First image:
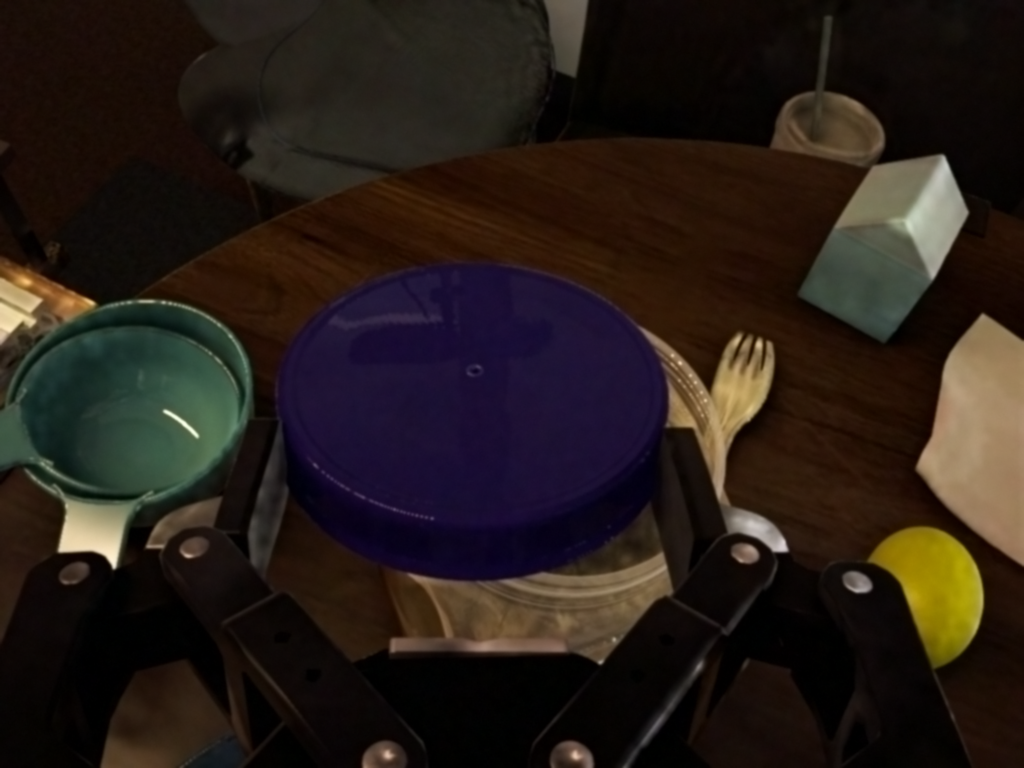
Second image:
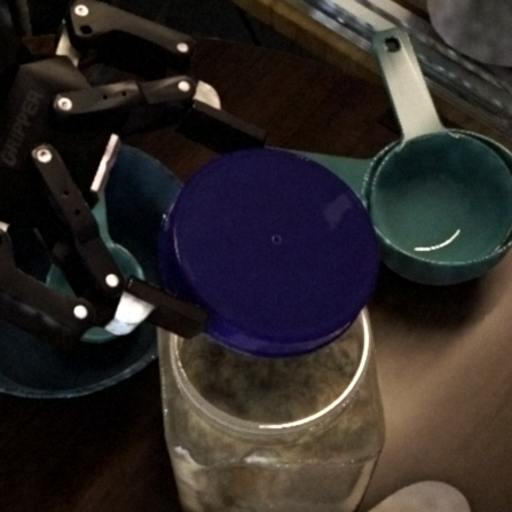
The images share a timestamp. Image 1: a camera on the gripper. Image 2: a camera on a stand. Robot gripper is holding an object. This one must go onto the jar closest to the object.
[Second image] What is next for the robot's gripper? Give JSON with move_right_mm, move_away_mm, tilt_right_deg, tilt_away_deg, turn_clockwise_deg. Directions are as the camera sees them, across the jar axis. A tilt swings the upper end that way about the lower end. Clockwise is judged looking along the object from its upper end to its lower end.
{"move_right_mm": 3.1, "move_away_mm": -27.9, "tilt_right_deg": -17, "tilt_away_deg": 2, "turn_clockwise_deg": 0}
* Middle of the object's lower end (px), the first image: (473,422)
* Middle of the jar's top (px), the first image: (568,432)
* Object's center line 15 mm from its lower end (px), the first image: (474,376)
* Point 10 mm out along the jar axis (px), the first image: (573,414)
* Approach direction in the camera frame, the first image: [-0.08, 0.51, 0.85]
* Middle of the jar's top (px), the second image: (268,335)
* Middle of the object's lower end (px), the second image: (264,256)
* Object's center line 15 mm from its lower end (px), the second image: (275,241)
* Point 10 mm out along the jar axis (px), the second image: (268,325)
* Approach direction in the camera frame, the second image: [0.18, 0.42, 0.89]
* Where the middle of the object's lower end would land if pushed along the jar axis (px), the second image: (263,279)
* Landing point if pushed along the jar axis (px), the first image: (470,460)
